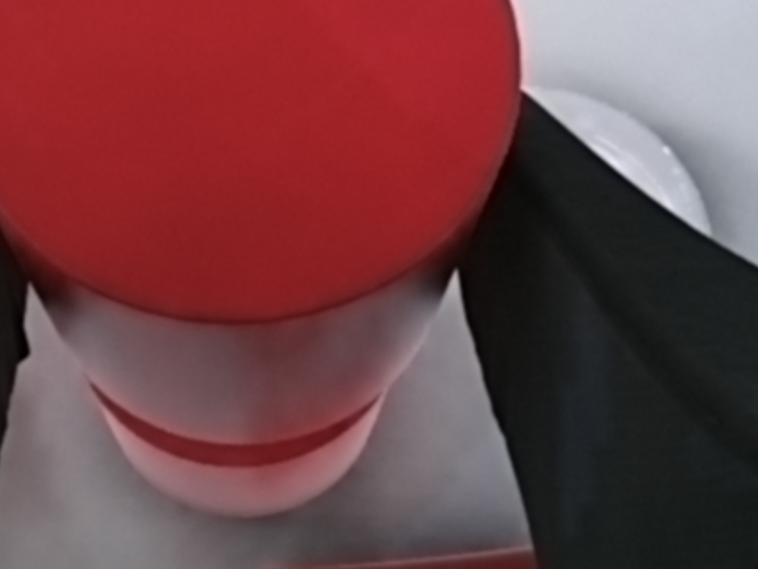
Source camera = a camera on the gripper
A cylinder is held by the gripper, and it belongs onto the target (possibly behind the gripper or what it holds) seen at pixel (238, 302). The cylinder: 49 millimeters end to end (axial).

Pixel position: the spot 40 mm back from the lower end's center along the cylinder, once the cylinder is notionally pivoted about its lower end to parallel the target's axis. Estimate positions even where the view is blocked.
(238, 87)
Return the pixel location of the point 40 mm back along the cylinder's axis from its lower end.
(236, 93)
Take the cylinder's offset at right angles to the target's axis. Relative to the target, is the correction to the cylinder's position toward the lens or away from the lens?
Away from the lens
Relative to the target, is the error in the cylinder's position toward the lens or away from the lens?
Toward the lens
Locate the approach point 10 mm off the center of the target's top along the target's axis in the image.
(237, 279)
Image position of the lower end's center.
(242, 249)
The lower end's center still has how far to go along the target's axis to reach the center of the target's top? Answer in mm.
28.3 mm
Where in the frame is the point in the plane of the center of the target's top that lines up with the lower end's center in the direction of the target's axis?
(244, 321)
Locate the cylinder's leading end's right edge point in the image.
(443, 238)
